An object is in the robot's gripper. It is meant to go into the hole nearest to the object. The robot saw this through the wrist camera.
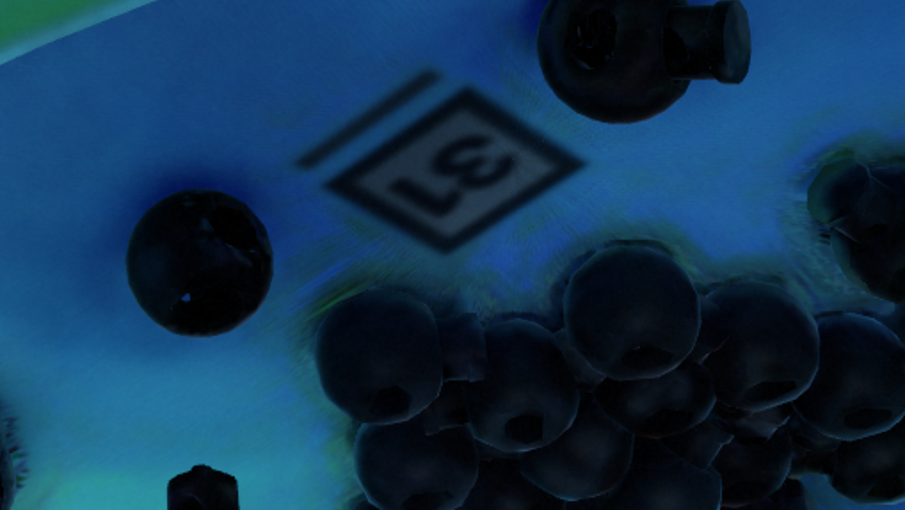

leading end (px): (201, 469)

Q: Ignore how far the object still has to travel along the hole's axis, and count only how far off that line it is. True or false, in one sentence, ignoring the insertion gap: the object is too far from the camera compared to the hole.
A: True, it is too far from the camera.

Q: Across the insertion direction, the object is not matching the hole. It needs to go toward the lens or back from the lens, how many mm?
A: Toward the lens, 4.6 mm.
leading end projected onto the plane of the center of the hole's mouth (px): (178, 336)
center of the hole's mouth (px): (208, 309)
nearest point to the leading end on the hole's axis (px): (233, 442)
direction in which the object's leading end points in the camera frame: [-0.04, -0.76, 0.64]
